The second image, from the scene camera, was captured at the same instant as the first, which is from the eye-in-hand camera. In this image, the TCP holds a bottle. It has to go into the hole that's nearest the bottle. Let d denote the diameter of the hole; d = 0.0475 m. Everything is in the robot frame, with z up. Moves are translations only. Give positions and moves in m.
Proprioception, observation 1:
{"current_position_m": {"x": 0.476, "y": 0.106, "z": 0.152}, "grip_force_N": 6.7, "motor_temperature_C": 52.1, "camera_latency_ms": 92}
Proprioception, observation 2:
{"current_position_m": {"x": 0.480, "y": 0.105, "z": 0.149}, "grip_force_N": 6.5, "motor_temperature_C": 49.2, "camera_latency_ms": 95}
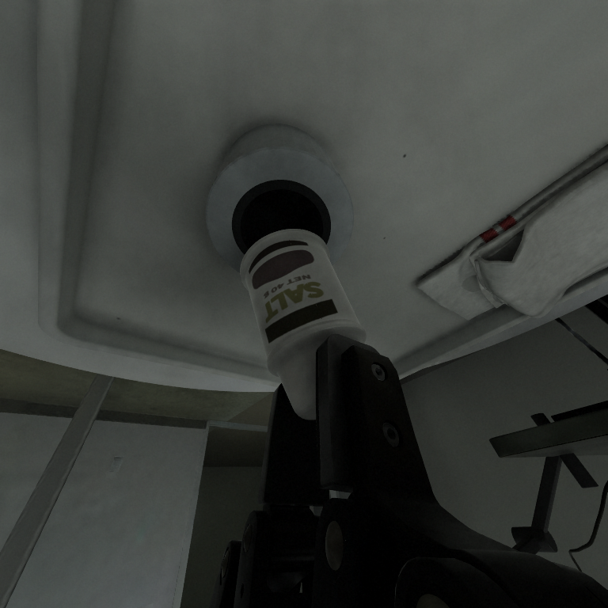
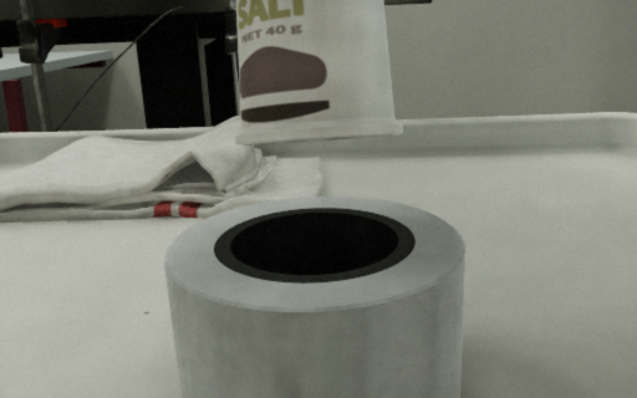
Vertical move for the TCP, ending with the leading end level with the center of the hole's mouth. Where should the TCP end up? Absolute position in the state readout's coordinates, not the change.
{"x": 0.480, "y": 0.105, "z": 0.121}

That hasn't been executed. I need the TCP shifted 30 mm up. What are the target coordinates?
{"x": 0.480, "y": 0.105, "z": 0.179}
